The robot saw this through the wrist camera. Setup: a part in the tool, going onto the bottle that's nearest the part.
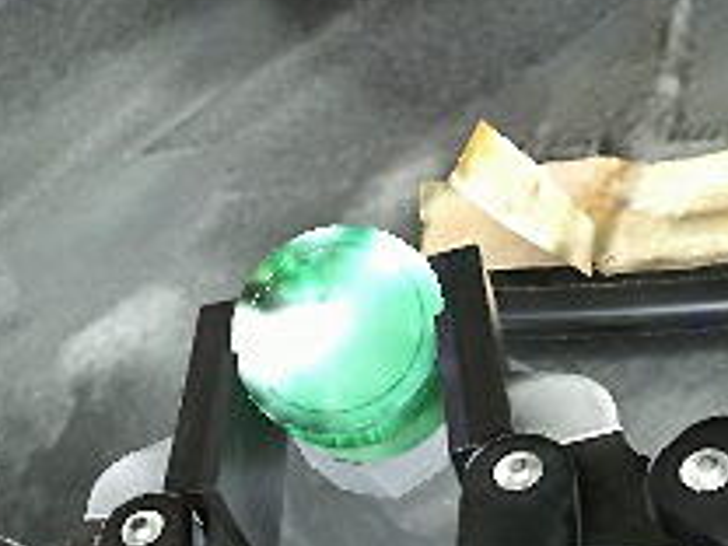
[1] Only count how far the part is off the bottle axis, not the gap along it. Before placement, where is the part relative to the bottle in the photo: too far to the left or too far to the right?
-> It's too far to the right.

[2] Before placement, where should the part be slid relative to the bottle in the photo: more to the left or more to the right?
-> It should be slid more to the left.

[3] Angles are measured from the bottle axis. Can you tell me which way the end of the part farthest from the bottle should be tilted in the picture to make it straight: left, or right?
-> Left

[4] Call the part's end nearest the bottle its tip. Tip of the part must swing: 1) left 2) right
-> 2

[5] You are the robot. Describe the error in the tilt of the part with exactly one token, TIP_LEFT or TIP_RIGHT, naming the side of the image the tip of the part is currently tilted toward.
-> TIP_LEFT

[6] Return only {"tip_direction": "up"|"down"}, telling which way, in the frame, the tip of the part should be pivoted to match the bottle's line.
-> {"tip_direction": "down"}

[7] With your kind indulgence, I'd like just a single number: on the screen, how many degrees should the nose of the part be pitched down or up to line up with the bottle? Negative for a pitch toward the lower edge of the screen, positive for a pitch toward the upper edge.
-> -7.3°

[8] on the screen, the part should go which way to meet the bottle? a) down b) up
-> a

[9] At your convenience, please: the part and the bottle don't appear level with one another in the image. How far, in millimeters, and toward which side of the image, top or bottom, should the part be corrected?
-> Toward the bottom, 2.7 mm

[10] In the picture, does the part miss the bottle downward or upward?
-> It misses upward in the picture.
